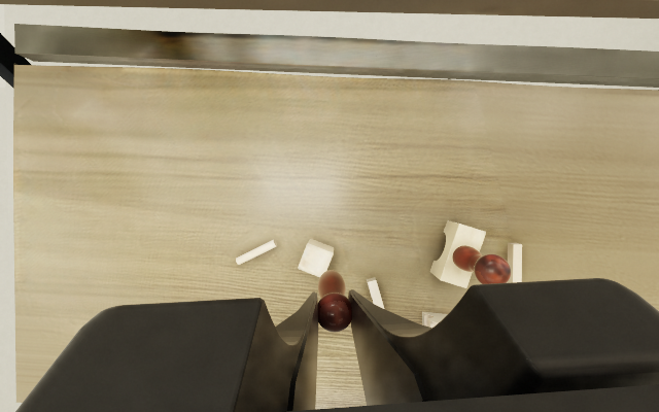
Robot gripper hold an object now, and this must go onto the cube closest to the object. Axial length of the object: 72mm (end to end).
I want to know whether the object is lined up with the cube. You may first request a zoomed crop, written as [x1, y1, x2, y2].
[240, 190, 400, 350]
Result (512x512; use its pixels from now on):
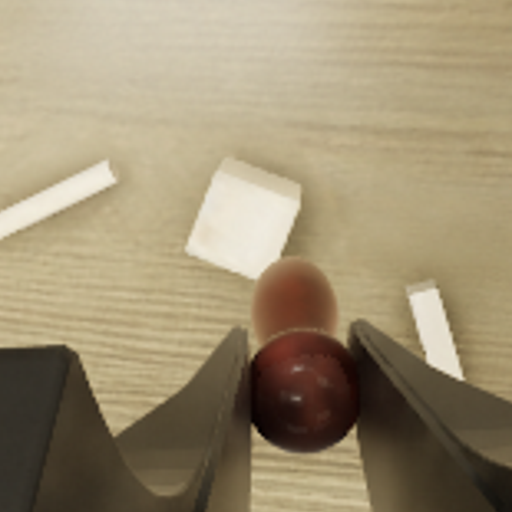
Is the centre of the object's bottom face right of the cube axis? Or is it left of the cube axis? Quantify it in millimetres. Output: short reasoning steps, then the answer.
Leading end at (292, 294), cube at (242, 228)
Gap along the axis ≈ 73.0 mm
Pushed straight on, it lands at (297, 216)
Its miss has a component of 55.0 px right
Scale that way ≈ 3.11 px/mm
Offset = 55.0 / 3.11 = 17.7 mm
Final answer: right, 17.7 mm
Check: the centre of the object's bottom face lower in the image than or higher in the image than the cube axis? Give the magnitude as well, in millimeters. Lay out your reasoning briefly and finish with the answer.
Leading end at (292, 294), cube at (242, 228)
Gap along the axis ≈ 73.0 mm
Pushed straight on, it lands at (297, 216)
Its miss has a component of 12.7 px up in the image
Scale that way ≈ 3.06 px/mm
Offset = 12.7 / 3.06 = 4.2 mm
Final answer: higher, 4.2 mm
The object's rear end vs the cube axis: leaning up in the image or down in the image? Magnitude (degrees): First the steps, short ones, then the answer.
Leading end at (292, 294)
50 mm back along its center line: (302, 365)
If it were straight, that would be at (286, 393)
The difference has a component of 27.5 px up in the image
At about 5.65 px/mm, that's 27.5 / 5.65 = 4.9 mm
Its rear end leans asin(4.9 / 50) = 6° that way, so its leading end points down in the image
Final answer: up, 6 degrees
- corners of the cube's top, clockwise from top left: (216, 170), (301, 203), (268, 286), (183, 253)
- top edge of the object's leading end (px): (292, 255)
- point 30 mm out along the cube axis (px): (233, 256)
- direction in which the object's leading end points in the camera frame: [-0.03, 0.05, 1.00]
